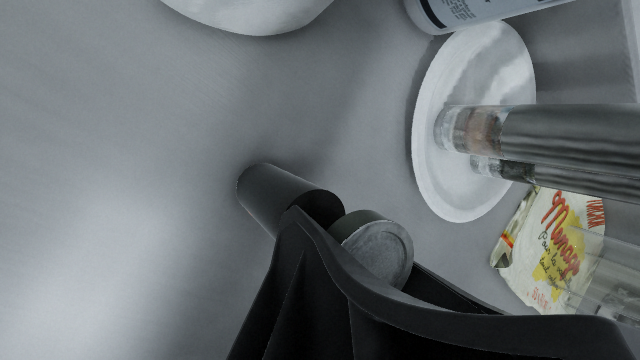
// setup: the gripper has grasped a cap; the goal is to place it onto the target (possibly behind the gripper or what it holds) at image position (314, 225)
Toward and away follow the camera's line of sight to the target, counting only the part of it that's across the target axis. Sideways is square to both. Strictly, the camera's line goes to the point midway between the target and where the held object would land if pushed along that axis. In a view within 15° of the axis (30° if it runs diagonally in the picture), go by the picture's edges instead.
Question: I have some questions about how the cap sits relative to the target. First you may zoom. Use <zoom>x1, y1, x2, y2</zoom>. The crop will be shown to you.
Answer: <zoom>200, 160, 380, 340</zoom>
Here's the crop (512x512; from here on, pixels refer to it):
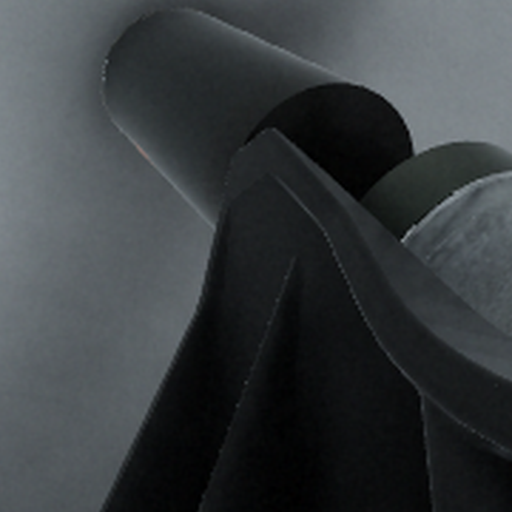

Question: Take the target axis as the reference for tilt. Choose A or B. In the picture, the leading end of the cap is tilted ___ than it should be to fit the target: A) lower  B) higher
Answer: B

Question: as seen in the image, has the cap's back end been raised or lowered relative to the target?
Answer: it's been lowered.

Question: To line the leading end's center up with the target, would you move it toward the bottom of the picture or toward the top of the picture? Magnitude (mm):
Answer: down, 0.3 mm
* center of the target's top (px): (326, 187)
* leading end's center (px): (444, 269)
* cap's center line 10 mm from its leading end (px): (484, 303)
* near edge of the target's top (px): (250, 132)
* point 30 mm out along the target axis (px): (419, 254)
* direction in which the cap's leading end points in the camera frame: [-0.44, -0.24, 0.86]
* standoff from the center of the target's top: 36.3 mm
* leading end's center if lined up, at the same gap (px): (444, 271)
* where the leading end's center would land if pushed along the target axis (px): (327, 185)
